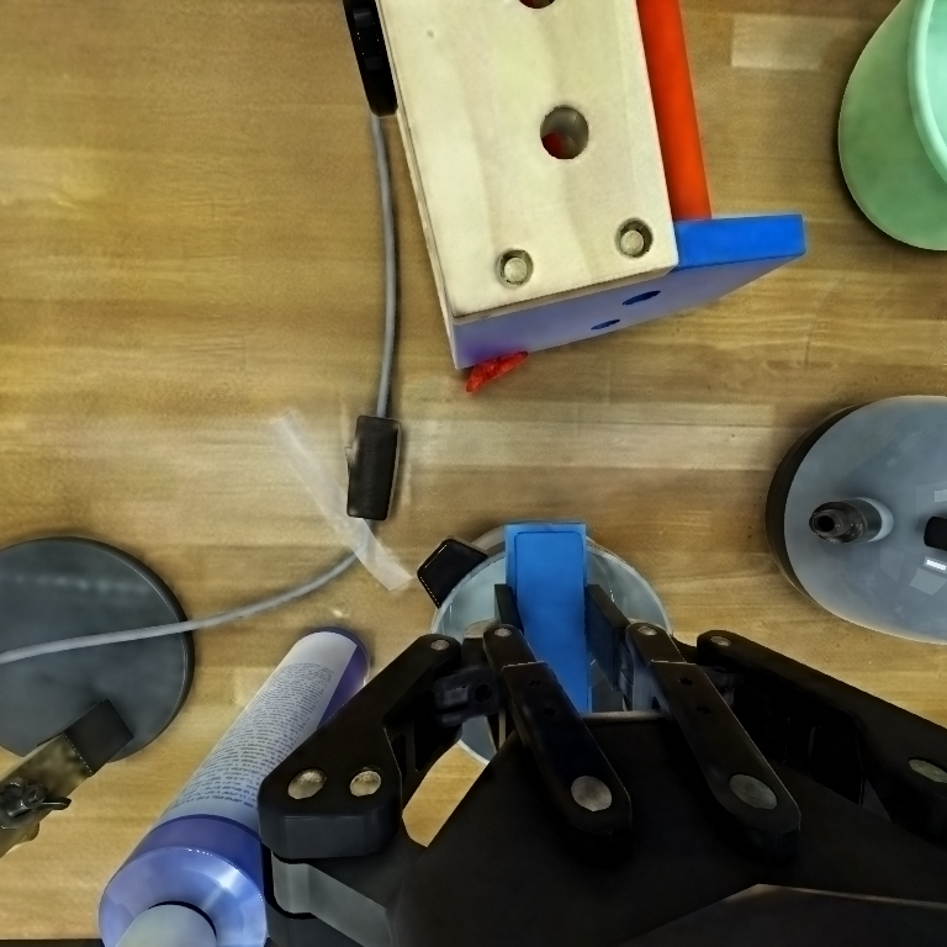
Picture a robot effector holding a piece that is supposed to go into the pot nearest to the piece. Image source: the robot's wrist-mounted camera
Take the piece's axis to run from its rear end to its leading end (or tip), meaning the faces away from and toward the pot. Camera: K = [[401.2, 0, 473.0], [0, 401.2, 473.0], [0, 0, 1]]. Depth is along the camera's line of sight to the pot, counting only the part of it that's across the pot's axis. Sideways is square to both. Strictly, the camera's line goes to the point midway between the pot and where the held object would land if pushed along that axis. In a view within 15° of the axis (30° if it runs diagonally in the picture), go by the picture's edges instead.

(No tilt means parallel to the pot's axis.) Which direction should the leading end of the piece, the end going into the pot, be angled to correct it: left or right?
right
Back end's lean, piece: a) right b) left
a
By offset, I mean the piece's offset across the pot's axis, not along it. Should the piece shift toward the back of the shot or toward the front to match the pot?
Toward the back
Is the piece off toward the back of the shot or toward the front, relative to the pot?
Toward the front
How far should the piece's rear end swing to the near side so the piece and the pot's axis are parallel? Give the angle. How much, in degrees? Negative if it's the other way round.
-10.1
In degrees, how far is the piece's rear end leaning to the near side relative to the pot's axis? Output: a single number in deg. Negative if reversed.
10.1
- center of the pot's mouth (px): [551, 664]
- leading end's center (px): [544, 639]
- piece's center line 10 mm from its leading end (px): [550, 648]
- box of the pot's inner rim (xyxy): [433, 547, 669, 773]
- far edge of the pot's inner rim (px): [590, 767]
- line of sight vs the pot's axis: 33.5°
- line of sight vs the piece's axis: 20.8°
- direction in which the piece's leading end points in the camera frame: [-0.02, 0.08, 1.00]
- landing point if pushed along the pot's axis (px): [533, 608]
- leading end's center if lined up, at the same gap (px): [565, 704]
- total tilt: 10.7°
